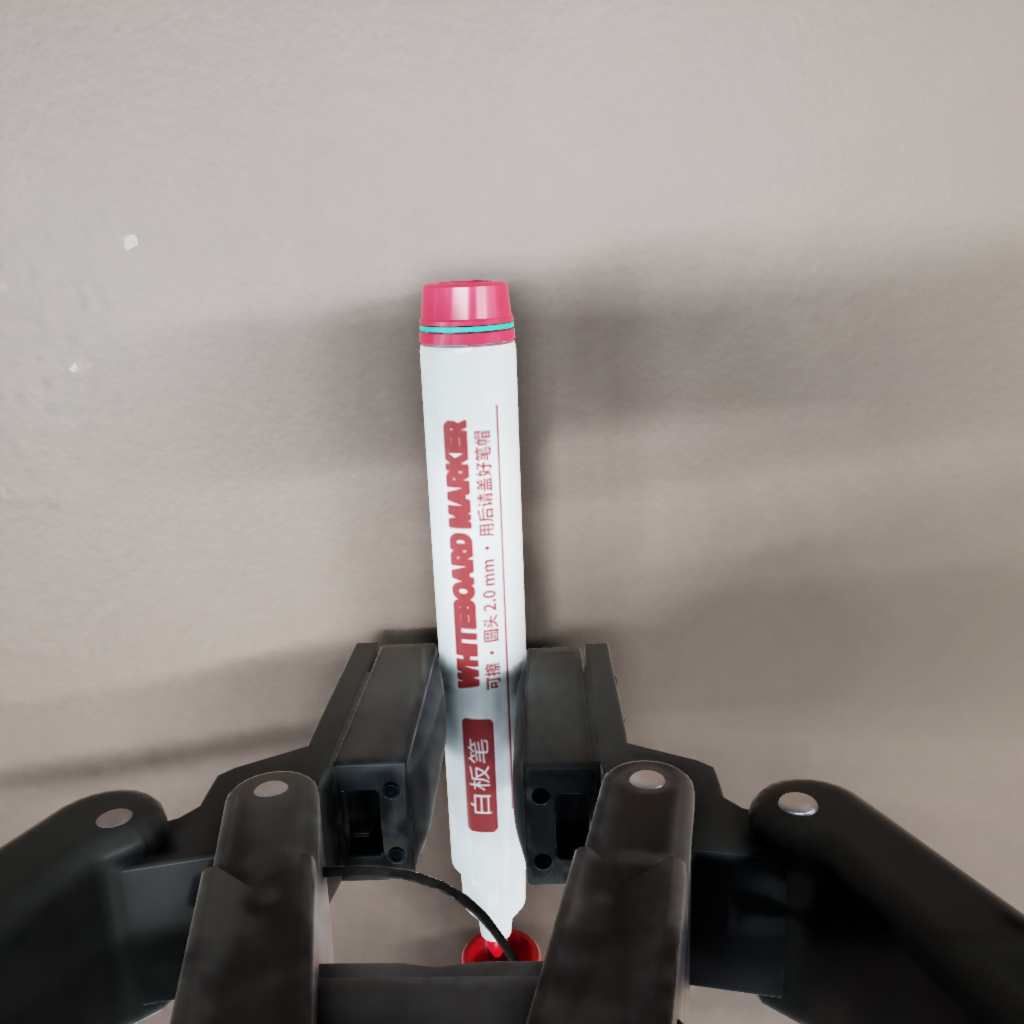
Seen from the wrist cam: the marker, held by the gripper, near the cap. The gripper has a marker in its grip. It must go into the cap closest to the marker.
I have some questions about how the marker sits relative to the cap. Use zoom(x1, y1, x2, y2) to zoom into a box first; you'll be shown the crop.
zoom(420, 820, 610, 1010)
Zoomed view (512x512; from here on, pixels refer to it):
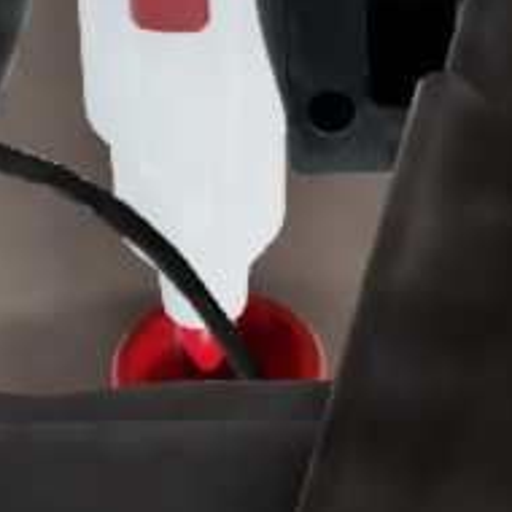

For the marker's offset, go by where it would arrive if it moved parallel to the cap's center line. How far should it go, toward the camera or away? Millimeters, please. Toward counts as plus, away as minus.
-2 mm
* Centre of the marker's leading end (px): (208, 362)
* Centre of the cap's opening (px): (218, 360)
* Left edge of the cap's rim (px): (130, 364)
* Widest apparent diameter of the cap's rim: 174 px
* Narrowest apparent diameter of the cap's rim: 123 px
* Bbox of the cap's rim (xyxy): [131, 300, 304, 424]
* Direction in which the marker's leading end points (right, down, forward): [0.04, 0.96, 0.28]
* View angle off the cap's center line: 50 degrees
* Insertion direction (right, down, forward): [0.03, 0.97, 0.26]
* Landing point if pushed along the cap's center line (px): (208, 377)
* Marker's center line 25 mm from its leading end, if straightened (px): (197, 83)
